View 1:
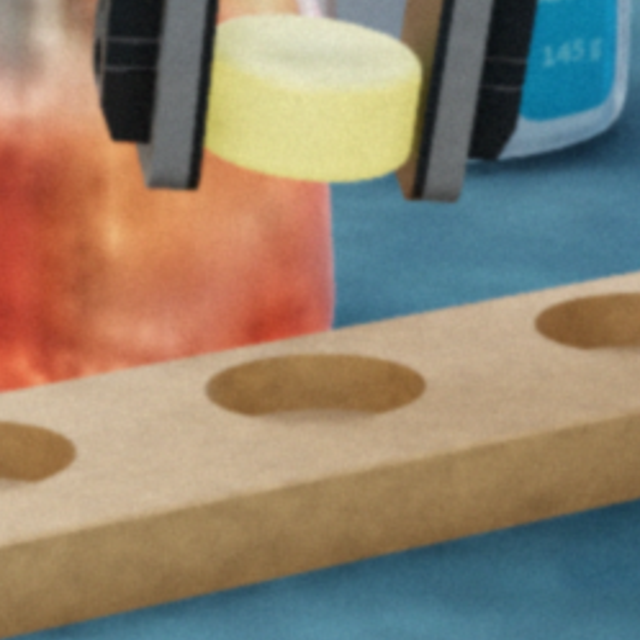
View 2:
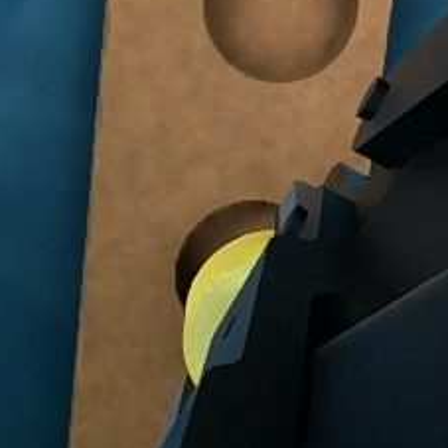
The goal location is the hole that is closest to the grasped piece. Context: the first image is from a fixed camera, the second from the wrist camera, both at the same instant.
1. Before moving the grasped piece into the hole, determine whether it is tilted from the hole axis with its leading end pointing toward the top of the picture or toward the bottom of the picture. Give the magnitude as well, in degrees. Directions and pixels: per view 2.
3.7° up

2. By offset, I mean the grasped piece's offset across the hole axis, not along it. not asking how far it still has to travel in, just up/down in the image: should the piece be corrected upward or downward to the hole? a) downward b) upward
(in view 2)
a

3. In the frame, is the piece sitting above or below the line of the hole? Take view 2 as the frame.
Above

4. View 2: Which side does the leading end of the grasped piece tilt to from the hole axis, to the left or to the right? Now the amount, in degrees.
9.2° right

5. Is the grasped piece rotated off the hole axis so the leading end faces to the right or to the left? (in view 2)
Right

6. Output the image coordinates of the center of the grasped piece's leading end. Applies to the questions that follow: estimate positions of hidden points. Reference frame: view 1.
(300, 145)

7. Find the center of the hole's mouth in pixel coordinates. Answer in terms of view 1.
(315, 386)

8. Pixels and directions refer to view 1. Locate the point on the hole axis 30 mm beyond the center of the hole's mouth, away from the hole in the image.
(310, 174)

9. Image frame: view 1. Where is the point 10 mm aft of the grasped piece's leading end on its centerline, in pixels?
(309, 74)

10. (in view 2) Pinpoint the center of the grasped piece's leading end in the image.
(275, 312)

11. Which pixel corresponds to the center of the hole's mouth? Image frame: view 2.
(250, 274)

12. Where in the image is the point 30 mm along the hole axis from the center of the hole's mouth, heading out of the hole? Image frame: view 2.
(283, 322)

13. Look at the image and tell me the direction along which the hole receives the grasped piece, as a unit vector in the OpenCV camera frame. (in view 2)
[-0.18, -0.19, 0.97]

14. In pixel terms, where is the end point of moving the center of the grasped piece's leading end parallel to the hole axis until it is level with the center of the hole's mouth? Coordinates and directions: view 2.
(238, 258)

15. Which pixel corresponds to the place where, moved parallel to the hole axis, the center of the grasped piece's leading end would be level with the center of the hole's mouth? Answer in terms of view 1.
(305, 396)

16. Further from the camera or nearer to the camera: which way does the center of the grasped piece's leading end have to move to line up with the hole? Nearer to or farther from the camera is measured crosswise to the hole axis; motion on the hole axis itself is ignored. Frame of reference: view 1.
Further

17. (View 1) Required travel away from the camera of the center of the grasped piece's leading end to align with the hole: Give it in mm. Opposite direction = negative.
4.1

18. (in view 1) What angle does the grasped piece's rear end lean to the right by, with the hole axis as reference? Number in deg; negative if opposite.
8.4

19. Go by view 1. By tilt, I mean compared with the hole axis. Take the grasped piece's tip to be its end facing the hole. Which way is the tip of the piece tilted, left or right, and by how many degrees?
Left, 8.4 degrees
